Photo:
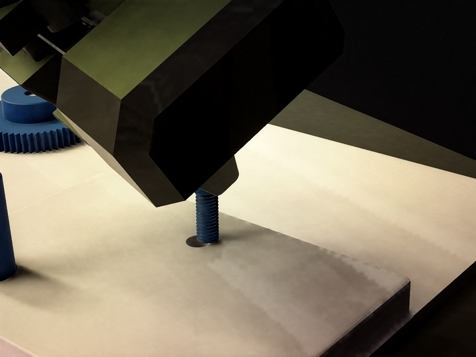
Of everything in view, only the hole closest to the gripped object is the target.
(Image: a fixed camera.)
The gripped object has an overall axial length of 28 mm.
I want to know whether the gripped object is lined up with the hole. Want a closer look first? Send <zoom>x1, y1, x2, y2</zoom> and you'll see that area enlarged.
<zoom>140, 180, 240, 280</zoom>
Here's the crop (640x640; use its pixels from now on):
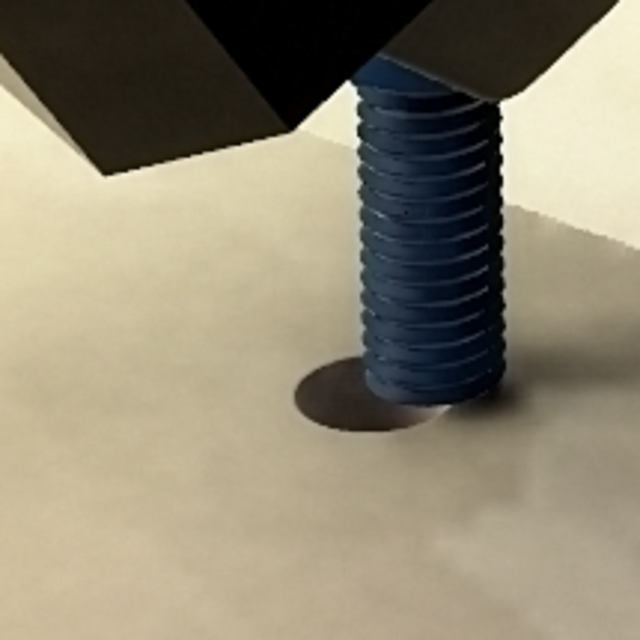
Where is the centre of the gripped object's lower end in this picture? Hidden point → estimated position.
[434, 373]
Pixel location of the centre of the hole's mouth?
[375, 391]
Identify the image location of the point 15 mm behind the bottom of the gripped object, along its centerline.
[429, 134]
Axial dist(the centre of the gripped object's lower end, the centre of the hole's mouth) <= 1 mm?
Yes
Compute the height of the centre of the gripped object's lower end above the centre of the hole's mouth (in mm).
1 mm
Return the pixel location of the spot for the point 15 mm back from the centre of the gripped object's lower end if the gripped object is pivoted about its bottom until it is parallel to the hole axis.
[422, 136]
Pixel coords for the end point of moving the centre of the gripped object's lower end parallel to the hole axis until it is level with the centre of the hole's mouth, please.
[435, 384]
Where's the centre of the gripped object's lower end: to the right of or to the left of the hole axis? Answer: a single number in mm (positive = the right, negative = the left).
+3
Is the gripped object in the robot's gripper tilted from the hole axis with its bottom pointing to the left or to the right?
Left
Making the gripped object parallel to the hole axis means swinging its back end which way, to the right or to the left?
Left
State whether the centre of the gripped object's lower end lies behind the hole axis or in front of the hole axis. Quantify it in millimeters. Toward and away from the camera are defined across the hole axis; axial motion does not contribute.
0 mm
